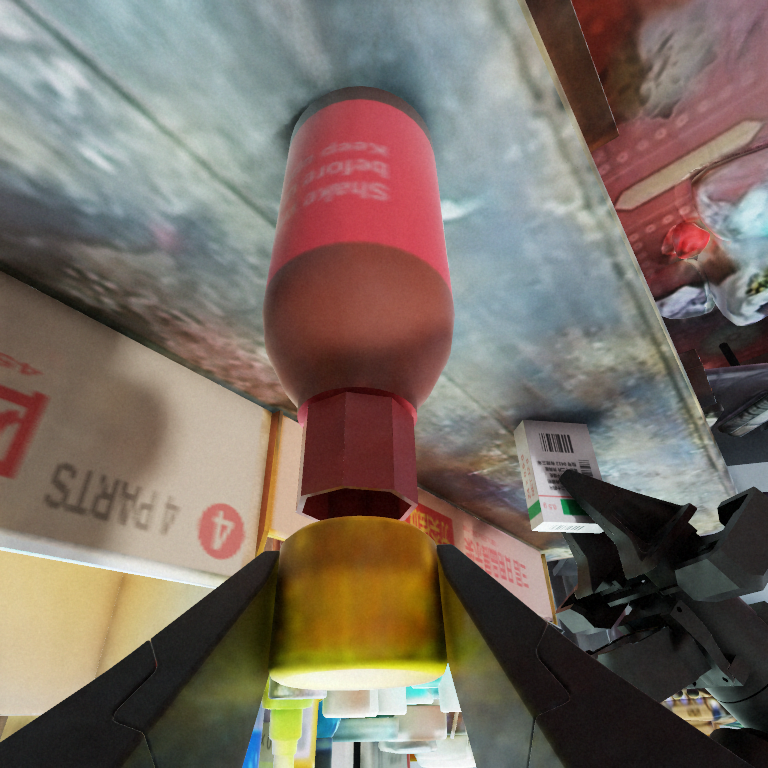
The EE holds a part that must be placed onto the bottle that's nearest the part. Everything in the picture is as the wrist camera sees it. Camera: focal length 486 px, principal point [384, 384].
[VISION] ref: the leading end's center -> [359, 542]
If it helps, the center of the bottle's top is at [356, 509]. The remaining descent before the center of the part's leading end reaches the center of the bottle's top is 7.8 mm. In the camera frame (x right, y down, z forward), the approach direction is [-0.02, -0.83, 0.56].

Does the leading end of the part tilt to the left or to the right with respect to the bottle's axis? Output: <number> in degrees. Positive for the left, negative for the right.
+1

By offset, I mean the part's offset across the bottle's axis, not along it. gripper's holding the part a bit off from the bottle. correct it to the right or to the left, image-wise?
to the left

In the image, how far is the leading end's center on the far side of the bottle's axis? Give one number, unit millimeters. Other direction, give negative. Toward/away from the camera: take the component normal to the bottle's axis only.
-0.1

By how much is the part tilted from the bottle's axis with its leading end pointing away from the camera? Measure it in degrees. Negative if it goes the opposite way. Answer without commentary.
+4

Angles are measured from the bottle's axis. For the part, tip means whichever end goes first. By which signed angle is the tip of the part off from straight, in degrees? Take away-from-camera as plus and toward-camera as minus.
+4°

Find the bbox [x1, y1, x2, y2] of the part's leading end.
[284, 512, 432, 566]

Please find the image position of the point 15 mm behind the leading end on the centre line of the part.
[358, 615]

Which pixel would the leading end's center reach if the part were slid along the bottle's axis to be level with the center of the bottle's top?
[359, 508]
